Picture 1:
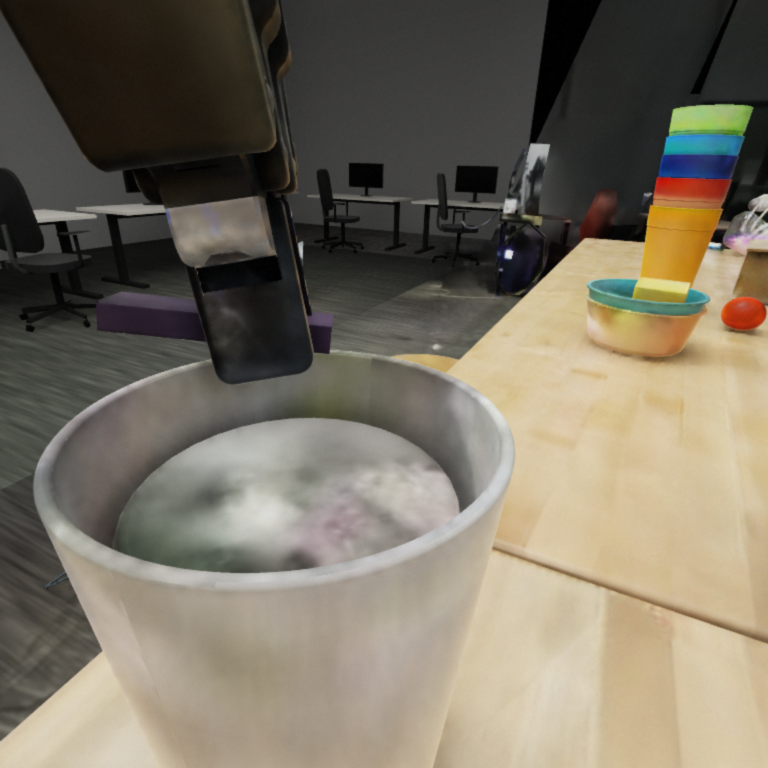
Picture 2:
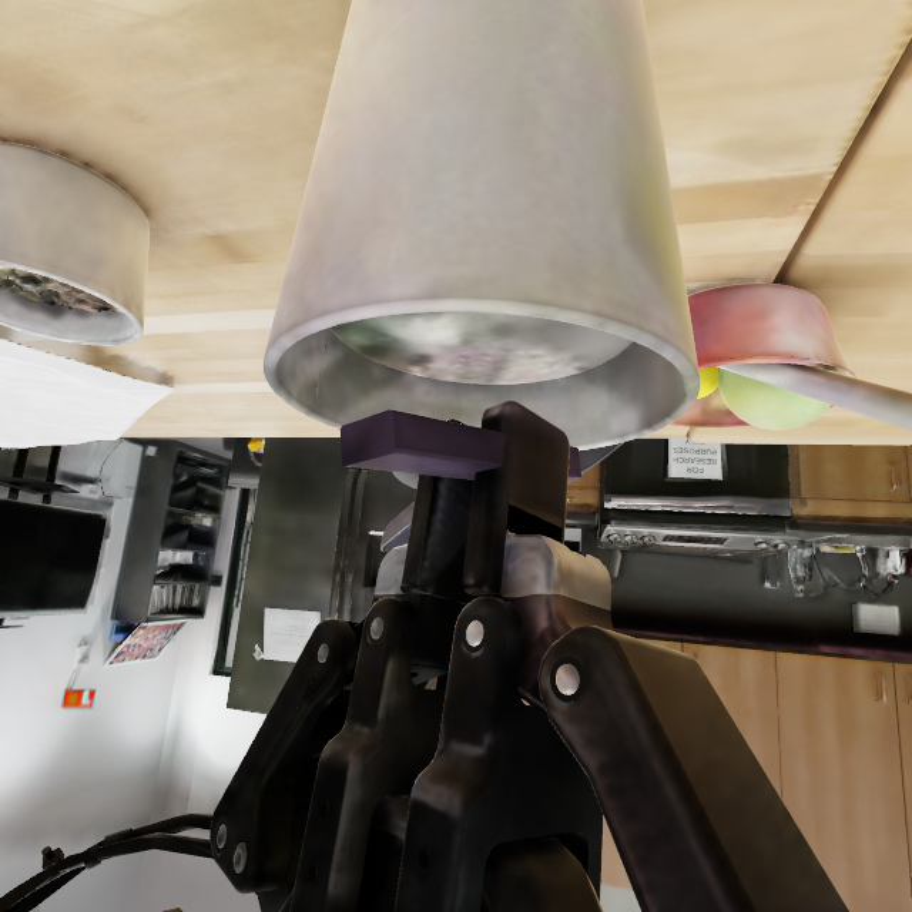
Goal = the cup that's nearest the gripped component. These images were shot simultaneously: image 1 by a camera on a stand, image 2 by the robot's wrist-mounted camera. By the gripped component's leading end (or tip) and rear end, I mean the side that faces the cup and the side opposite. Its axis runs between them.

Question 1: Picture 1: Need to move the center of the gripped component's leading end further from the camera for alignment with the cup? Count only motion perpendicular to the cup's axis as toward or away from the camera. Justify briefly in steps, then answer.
Picture 1: leading end at [223, 336], cup at [293, 420]
Picture 2: leading end at [474, 437], cup at [477, 402]
Let g be the gap along the axis, d the offset away from picture 1's camera, and s the offset to the right in picture 1
s ≈ -14.7 mm
In picture 1 it looks 22.3 mm out along the axis: 0.88 g + 0.47 d + 0.03 s = 22.3
In picture 2 it looks 6.8 mm out along the axis: 0.95 g - 0.25 d + 0.18 s = 6.8
Solving: g = 15.2 mm, d = 19.9 mm
Final answer: no
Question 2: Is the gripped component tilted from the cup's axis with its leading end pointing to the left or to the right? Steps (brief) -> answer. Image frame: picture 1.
Leading end at [223, 336]
10 mm back along its center line: [223, 296]
If it were straight, that would be at [218, 296]
The difference has a component of 4.9 px to the right
At about 4.33 px/mm, that's 4.9 / 4.33 = 1.1 mm
Its rear end leans asin(1.1 / 10) = 6° that way, so its leading end points to the left
Final answer: left
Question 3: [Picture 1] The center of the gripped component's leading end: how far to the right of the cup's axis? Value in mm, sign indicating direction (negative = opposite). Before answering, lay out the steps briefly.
Leading end at [223, 336], cup at [293, 420]
Gap along the axis ≈ 15.1 mm
Pushed straight in, it lands at [229, 391]
Its miss has a component of 61.0 px to the left
Scale that way ≈ 4.16 px/mm
Offset = 61.0 / 4.16 = 14.7 mm
Final answer: -14.7
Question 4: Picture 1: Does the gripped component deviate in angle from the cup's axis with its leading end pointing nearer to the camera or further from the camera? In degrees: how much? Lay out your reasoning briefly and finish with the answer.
If it were straight, the gripped component would be seen about 72° from end-on
It's seen about 75° from end-on
Its rear end leans 75 - 72 = 3° further from the camera, so its leading end points nearer to the camera
Final answer: 3° nearer
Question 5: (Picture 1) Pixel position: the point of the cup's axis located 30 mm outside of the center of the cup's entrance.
[286, 294]
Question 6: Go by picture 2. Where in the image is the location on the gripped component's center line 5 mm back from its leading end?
[476, 462]
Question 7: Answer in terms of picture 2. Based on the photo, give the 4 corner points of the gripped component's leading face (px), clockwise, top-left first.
[339, 426], [393, 407], [578, 446], [527, 457]
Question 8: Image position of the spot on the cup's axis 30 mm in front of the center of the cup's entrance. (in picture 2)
[470, 525]
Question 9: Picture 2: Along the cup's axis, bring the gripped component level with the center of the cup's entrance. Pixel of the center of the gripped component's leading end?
[479, 365]
